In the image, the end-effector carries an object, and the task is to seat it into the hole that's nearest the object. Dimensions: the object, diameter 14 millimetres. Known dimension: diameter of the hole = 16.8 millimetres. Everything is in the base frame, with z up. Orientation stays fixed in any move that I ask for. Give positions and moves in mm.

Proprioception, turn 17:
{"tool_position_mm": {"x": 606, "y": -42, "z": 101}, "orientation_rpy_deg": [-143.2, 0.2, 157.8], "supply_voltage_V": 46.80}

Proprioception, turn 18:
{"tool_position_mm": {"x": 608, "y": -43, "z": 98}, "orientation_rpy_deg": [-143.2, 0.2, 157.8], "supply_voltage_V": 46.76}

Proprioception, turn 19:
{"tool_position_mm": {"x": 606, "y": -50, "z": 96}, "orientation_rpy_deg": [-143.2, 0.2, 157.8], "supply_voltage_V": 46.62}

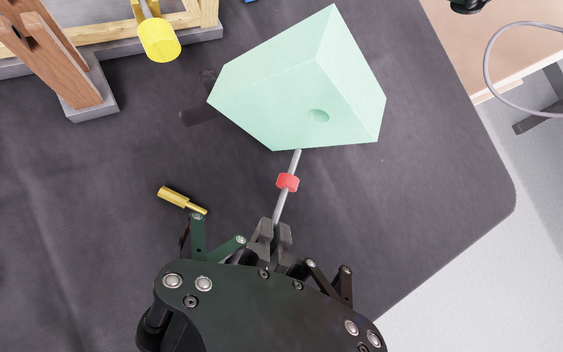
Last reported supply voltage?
46.62 V
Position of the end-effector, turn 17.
{"x": 606, "y": -42, "z": 101}
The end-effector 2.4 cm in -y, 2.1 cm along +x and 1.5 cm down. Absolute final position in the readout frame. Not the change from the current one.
{"x": 627, "y": -74, "z": 81}
